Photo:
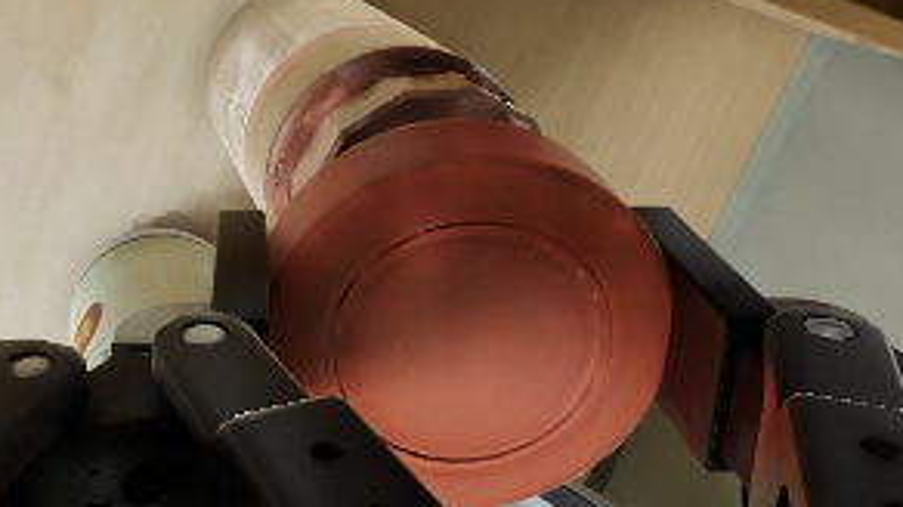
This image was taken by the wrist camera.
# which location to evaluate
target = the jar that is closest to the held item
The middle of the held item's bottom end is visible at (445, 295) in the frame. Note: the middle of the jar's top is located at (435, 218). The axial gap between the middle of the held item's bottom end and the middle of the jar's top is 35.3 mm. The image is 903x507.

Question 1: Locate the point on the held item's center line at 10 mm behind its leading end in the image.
(459, 331)
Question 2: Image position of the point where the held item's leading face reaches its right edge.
(635, 297)
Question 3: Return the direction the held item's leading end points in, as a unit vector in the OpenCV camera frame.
[0.00, -0.38, 0.92]
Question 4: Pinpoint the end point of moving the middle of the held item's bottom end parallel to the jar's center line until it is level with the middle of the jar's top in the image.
(377, 211)
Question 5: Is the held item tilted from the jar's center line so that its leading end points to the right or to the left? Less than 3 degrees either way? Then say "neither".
right
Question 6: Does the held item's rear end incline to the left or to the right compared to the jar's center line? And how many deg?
left, 8 degrees
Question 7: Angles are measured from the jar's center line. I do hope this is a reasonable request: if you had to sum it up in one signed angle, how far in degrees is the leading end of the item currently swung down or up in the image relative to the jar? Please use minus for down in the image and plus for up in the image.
+5°
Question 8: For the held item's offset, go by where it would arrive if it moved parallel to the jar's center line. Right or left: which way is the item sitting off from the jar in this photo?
left
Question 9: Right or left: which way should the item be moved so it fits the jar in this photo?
right
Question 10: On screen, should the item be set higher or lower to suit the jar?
lower
